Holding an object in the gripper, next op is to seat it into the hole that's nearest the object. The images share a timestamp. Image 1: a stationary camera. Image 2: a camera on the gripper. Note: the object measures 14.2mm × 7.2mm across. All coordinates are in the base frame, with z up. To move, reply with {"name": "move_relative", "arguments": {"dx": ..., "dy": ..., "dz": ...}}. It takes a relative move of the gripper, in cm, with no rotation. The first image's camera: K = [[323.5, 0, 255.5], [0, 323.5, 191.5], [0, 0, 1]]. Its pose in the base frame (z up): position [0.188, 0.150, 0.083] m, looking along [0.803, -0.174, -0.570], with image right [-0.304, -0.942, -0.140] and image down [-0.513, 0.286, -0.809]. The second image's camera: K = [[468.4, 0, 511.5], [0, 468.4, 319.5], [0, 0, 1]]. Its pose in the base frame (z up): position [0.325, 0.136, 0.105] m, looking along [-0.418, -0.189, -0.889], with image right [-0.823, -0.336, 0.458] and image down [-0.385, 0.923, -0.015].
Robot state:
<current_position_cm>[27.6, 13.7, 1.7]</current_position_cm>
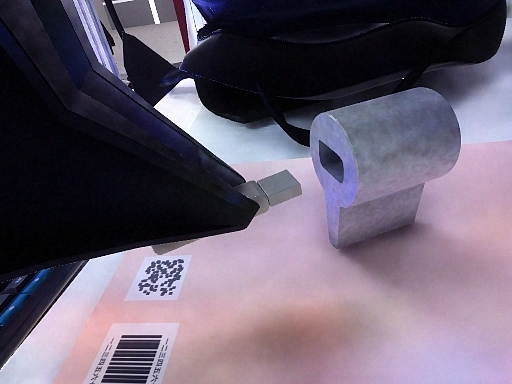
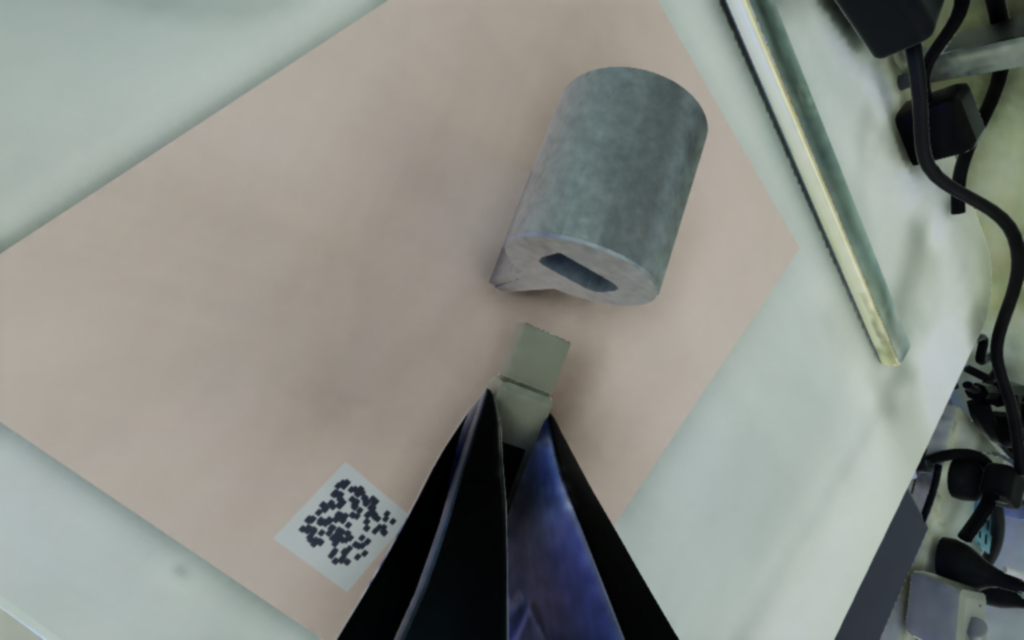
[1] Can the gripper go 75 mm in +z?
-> {"name": "move_relative", "arguments": {"dx": 0.0, "dy": 0.0, "dz": 7.5}}
